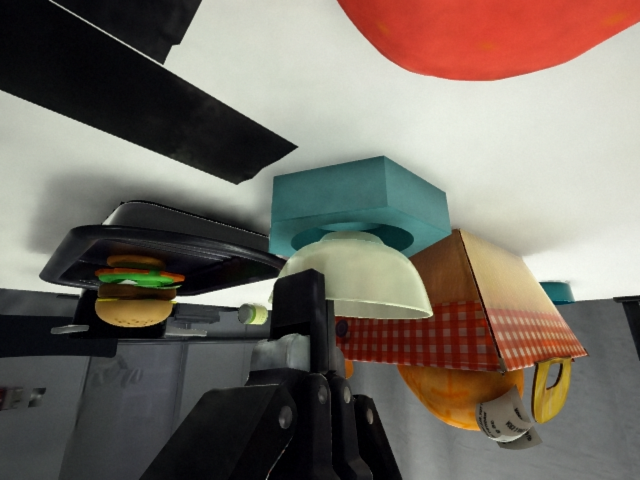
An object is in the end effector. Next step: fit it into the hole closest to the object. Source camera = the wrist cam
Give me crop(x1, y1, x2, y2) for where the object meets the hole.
crop(230, 50, 550, 370)
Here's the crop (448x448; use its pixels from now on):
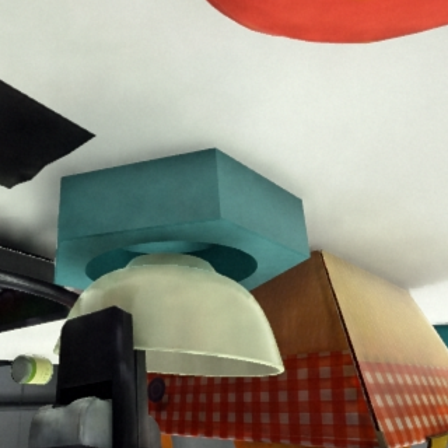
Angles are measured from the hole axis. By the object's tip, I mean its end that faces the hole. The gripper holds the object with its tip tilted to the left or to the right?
The tip is tilted to the right.
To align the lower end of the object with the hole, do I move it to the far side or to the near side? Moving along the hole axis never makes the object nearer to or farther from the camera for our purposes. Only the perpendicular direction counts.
Far side
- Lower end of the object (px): (170, 267)
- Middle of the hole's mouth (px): (169, 272)
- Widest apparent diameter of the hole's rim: 172 px
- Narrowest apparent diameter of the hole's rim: 52 px
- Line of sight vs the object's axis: 71.5 degrees
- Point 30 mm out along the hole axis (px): (171, 340)
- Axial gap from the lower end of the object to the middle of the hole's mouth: 4.4 mm
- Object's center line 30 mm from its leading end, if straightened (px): (173, 343)
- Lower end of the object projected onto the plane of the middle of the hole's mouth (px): (170, 256)
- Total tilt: 4.9 degrees
